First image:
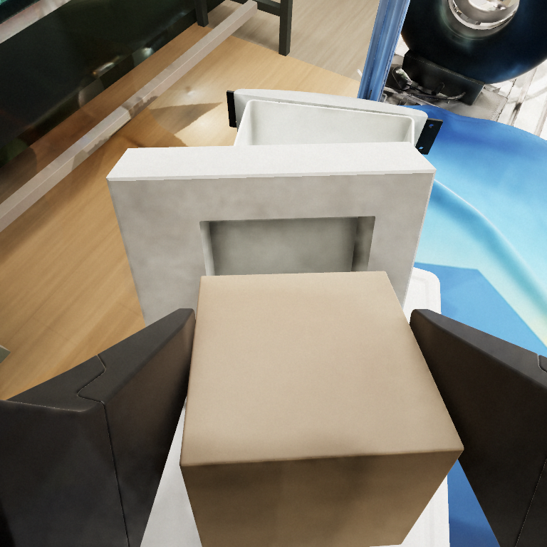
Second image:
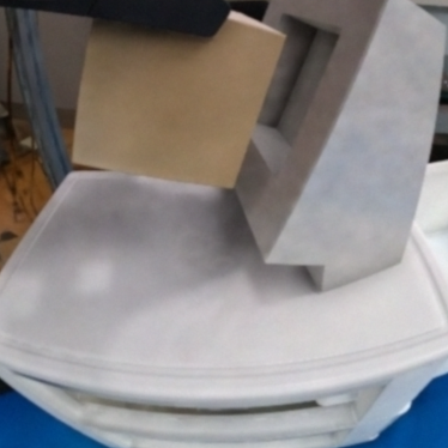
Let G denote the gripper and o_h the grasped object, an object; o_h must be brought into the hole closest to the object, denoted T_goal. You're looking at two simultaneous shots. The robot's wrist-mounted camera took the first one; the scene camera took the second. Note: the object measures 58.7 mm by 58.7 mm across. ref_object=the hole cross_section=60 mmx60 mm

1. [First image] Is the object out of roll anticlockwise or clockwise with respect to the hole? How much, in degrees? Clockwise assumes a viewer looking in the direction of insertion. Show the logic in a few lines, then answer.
Across its leading end, its midline runs from (208,338) to (369,332)
Matched to the hole, that would run from (208,339) to (370,330)
So it's rolled about 2° clockwise
Answer: 2° clockwise
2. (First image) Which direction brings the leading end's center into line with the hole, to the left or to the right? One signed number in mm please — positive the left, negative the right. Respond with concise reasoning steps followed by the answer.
Leading end at (290,335), hole at (287,288)
Gap along the axis ≈ 16.9 mm
Pushed straight in, it lands at (286,304)
Its miss has a component of 2.1 px to the left
Scale that way ≈ 2.57 px/mm
Offset = 2.1 / 2.57 = 0.8 mm
Answer: -0.8
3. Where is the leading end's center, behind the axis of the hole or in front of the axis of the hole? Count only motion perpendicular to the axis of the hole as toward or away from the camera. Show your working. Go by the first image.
The first image: leading end at (290,335), hole at (287,288)
The second image: leading end at (237,90), hole at (280,83)
Let g be the gap along the axis, d the offset away from the first image's camera, and s the offset to the right in the first image
s ≈ -0.8 mm
In the first image it looks 17.0 mm out along the axis: 0.62 g + 0.79 d = 17.0
In the second image it looks 16.0 mm out along the axis: 0.91 g + 0.03 d - 0.41 s = 16.0
Solving: g = 17.0 mm, d = 8.2 mm
Answer: Behind
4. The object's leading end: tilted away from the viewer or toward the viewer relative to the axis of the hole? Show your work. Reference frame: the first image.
Leading end at (290,335)
50 mm back along its center line: (308,477)
If it were straight, that would be at (304,471)
The difference has a component of 6.6 px away from the viewer
At about 1.94 px/mm, that's 6.6 / 1.94 = 3.4 mm
Its rear end leans asin(3.4 / 50) = 4° that way, so its leading end points toward the viewer
Answer: Toward
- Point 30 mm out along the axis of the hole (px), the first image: (293,345)
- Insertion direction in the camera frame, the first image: [-0.04, -0.59, 0.81]
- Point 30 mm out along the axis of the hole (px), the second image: (215,61)
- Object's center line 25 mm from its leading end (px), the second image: (179,76)
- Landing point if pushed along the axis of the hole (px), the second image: (273,101)
